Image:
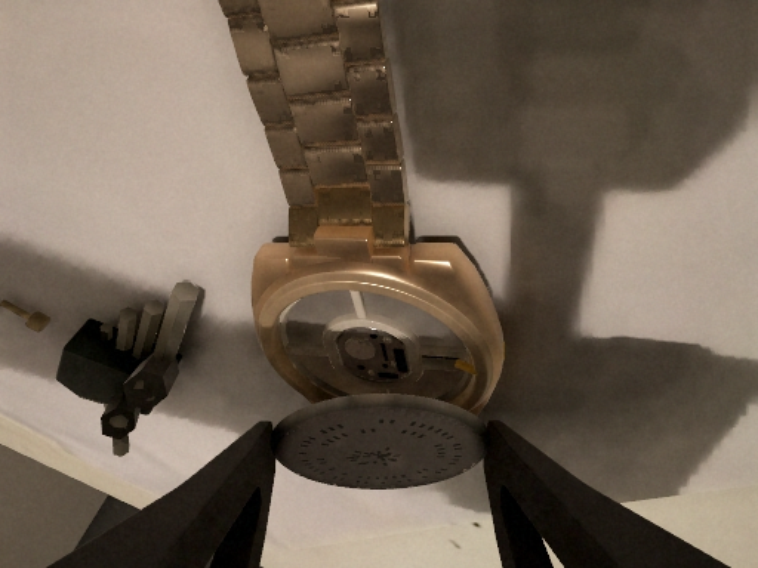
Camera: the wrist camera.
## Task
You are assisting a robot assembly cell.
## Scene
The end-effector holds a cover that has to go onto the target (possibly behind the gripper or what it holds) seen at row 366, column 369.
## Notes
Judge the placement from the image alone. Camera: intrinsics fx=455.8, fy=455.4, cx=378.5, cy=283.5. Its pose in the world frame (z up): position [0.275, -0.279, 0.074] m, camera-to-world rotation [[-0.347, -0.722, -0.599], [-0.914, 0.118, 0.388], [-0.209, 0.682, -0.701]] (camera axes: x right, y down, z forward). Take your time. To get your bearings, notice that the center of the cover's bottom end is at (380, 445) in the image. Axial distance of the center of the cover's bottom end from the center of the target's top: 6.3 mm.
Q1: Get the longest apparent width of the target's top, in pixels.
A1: 237
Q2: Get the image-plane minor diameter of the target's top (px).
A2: 137
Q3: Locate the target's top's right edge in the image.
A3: (485, 396)
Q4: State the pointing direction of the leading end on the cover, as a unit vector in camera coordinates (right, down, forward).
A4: [-0.01, -0.74, 0.67]
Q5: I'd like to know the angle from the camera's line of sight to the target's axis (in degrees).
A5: 56
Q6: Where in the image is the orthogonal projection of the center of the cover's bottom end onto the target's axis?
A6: (363, 390)
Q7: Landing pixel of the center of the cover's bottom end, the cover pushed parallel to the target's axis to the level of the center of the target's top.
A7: (385, 422)
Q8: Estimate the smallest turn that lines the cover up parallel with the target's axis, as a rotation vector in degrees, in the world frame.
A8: [-10, 8, 0]
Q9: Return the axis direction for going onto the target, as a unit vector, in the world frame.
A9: [0.00, 0.00, -1.00]
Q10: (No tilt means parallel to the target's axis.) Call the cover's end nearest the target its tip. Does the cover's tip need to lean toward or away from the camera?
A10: It needs to lean away from the camera.
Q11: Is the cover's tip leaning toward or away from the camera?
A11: It's leaning toward the camera.
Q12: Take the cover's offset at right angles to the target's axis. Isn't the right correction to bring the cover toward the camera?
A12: Yes
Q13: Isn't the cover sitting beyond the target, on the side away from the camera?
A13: Yes
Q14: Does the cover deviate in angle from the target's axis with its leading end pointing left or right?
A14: left
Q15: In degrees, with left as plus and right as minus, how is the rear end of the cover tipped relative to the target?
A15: -13°
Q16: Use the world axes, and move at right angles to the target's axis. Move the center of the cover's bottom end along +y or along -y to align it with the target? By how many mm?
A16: 5 mm -y
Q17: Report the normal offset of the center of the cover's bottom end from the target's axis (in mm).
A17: 23
